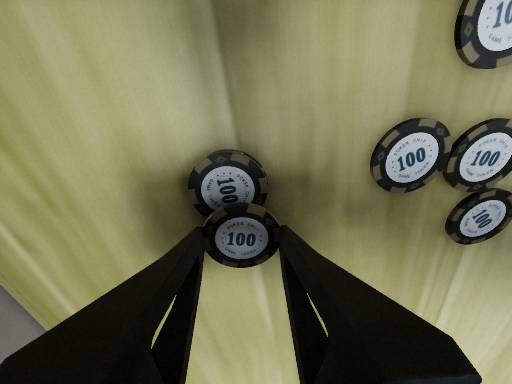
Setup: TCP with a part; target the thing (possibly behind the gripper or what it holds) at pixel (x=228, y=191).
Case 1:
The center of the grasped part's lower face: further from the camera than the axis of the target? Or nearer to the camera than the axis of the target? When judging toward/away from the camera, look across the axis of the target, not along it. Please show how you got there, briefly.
Leading end at [241, 235], target at [228, 191]
Gap along the axis ≈ 8.3 mm
Pushed straight on, it lands at [241, 225]
Its miss has a component of 34.0 px further from the camera
Scale that way ≈ 1.61 px/mm
Offset = 34.0 / 1.61 = 21.1 mm
So: further
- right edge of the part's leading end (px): [280, 236]
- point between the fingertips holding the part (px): [241, 234]
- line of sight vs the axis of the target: 27°
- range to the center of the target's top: 11.3 cm
